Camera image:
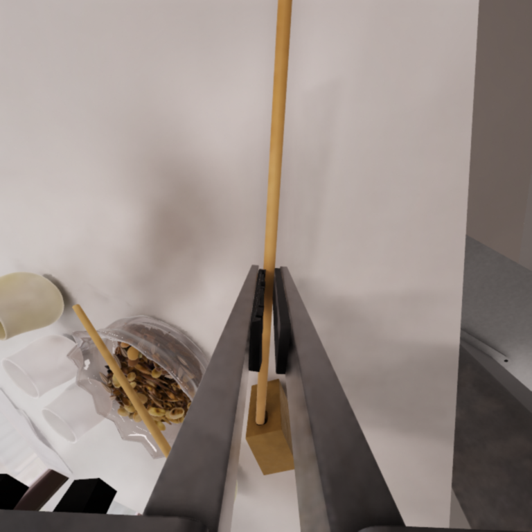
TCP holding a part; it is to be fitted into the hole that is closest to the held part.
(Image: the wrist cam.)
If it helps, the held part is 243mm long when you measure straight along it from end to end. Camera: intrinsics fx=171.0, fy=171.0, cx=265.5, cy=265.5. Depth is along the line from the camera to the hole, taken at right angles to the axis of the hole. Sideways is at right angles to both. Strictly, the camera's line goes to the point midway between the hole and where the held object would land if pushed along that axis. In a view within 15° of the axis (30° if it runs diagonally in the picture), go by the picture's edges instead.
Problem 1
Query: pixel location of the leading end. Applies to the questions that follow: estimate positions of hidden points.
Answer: x=260, y=419
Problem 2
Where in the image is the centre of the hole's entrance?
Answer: x=261, y=417
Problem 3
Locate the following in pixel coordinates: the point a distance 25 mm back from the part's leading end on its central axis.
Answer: x=261, y=398
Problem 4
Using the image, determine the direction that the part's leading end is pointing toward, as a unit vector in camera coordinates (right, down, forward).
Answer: [-0.05, 0.94, 0.34]
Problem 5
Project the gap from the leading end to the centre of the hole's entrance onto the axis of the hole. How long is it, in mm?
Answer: 2.0 mm
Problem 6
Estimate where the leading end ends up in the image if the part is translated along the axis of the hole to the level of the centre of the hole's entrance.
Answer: x=260, y=421
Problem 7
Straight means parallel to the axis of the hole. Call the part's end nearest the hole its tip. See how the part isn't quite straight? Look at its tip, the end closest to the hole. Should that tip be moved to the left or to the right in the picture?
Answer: Right
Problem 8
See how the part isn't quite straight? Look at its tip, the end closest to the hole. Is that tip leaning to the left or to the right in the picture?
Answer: Left
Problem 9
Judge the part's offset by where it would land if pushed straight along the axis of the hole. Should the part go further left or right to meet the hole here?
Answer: right
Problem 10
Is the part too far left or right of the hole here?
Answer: left
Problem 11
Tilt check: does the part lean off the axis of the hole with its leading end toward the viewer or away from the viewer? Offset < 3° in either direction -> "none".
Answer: away
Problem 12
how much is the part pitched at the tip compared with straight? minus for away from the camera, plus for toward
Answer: -16°
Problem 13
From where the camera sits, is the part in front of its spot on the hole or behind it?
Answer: in front
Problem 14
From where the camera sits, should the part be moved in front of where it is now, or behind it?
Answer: behind
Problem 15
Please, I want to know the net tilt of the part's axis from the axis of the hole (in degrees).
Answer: 23
